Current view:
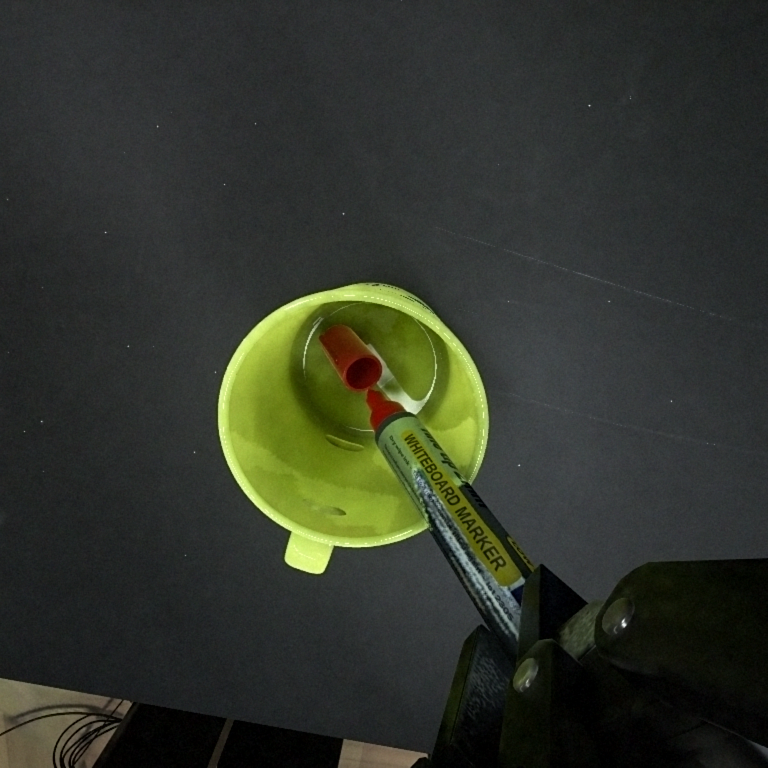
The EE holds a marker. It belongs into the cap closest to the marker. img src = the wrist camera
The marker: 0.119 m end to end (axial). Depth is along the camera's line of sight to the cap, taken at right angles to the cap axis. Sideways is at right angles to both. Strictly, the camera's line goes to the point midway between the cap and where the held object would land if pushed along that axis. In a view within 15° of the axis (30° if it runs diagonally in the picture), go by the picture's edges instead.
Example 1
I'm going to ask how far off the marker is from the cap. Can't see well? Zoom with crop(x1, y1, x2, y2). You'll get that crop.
crop(310, 330, 430, 450)
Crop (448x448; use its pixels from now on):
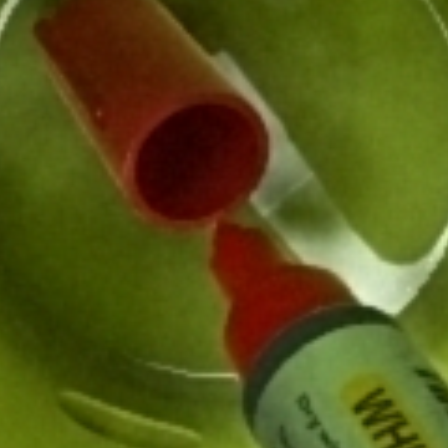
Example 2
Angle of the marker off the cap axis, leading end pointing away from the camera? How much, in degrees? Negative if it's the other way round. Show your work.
Leading end at [220, 225]
30 mm back along its center line: [338, 396]
If it were straight, that would be at [338, 385]
The difference has a component of 8.9 px further from the camera
At about 7.36 px/mm, that's 8.9 / 7.36 = 1.2 mm
Its back end leans asin(1.2 / 30) = 2° that way, so its leading end points nearer to the camera
Answer: -2
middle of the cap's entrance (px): [198, 163]
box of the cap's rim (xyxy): [135, 103, 259, 220]
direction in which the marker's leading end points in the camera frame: [-0.40, -0.53, 0.75]
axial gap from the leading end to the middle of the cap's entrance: 10.9 mm
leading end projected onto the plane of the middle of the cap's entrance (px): [184, 177]
